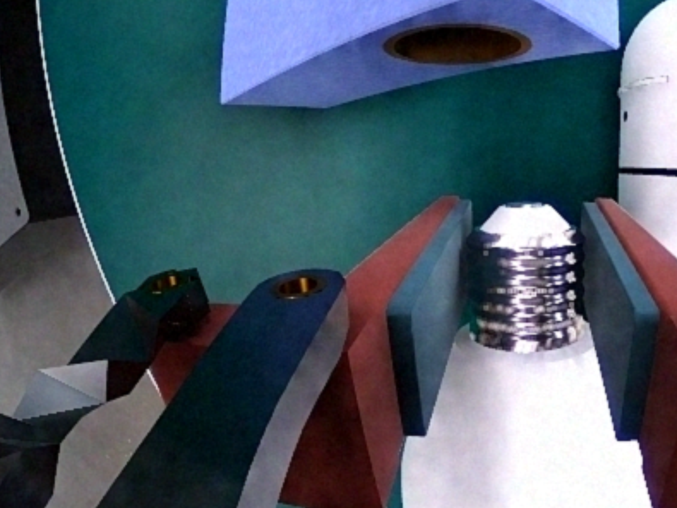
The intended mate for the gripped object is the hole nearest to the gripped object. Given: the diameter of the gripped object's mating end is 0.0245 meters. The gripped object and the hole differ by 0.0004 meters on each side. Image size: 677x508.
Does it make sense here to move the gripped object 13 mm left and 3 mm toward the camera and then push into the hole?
Yes. It's already straight, so go ahead.
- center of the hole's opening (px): (457, 46)
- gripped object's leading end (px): (524, 203)
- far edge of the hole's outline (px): (461, 62)
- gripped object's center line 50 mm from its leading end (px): (528, 420)
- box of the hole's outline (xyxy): [393, 27, 521, 62]
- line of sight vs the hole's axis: 74°
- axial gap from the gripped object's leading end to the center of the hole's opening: 32 mm
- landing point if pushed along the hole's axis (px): (523, 49)
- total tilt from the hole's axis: 2°
